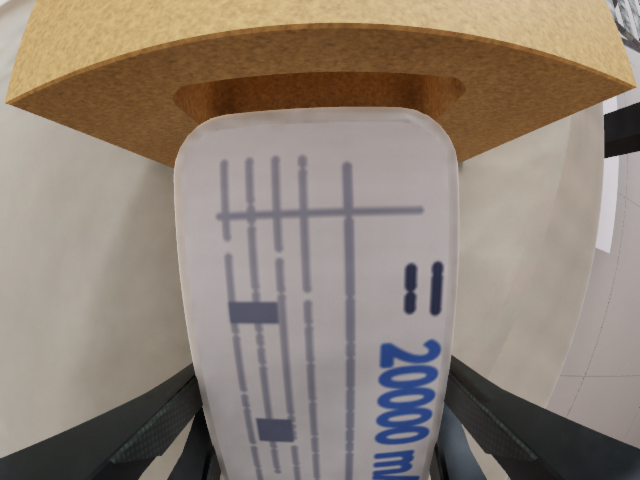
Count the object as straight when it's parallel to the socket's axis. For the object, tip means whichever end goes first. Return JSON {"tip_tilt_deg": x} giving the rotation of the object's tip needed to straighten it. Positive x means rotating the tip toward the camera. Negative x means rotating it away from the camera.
{"tip_tilt_deg": -4}

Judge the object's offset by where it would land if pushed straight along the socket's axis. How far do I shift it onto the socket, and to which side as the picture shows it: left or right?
1.7 mm to the right

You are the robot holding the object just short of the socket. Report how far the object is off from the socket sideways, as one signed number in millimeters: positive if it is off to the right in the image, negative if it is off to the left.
-1.7 mm

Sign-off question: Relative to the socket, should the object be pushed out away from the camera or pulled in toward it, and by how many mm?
In toward the camera, 2.8 mm

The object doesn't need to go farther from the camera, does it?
No, it doesn't.

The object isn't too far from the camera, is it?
Yes, it is.
